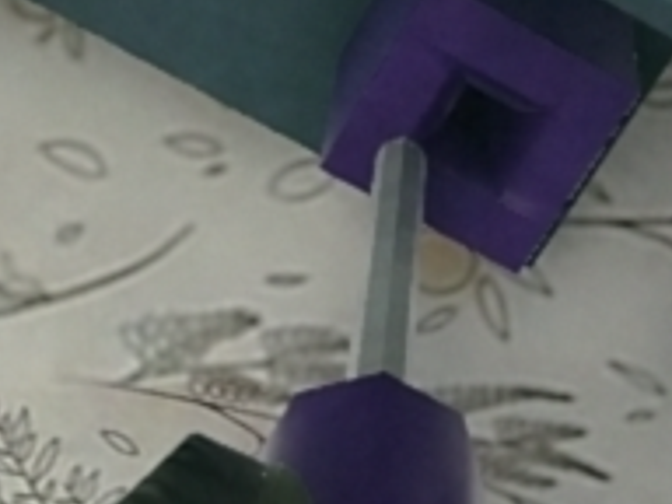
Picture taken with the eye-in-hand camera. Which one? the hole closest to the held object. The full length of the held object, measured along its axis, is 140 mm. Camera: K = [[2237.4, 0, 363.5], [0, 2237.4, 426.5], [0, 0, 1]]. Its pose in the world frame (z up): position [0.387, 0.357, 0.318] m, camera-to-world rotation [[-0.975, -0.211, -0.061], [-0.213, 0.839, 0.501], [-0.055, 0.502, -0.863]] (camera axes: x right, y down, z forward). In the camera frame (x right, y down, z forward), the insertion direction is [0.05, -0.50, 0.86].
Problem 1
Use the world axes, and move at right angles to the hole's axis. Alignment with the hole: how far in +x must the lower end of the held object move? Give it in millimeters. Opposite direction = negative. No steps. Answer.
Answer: -7.8

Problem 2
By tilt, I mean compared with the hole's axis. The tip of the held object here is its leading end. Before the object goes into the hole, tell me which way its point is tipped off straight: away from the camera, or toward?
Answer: Away

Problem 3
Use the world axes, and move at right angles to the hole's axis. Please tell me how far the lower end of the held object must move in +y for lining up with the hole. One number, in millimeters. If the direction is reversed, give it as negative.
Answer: -2.8

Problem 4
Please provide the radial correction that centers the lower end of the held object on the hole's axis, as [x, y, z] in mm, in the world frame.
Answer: [-7.8, -2.8, 0.0]

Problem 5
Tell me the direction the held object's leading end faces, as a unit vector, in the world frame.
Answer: [-0.02, 0.13, -0.99]

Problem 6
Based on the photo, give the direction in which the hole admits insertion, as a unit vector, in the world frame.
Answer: [0.00, 0.00, -1.00]

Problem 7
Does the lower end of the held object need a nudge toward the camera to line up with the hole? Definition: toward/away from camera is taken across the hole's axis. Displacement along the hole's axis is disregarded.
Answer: yes
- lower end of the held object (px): [401, 156]
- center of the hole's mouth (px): [478, 131]
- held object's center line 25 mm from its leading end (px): [394, 227]
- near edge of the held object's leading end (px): [402, 134]
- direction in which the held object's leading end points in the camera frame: [0.04, -0.39, 0.92]
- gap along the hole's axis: 5.0 mm
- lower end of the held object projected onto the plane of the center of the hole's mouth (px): [403, 138]
